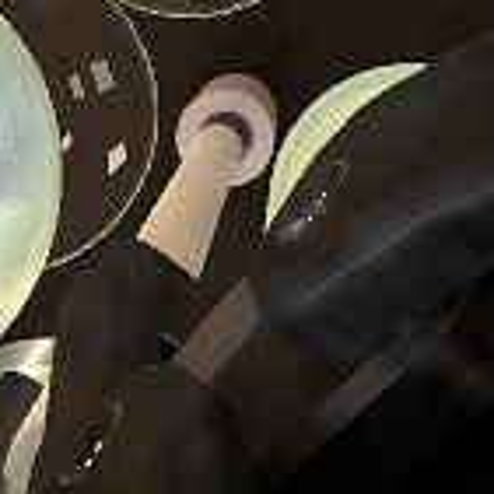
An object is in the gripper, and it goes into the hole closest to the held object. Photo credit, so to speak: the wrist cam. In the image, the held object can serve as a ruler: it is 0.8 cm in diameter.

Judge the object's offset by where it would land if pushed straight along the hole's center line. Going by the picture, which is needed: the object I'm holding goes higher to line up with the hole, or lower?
higher
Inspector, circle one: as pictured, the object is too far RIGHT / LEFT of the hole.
Left
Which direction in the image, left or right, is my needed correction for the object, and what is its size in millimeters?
Right, 1 mm
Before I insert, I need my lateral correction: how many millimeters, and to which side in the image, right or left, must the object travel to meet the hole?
1 mm, right
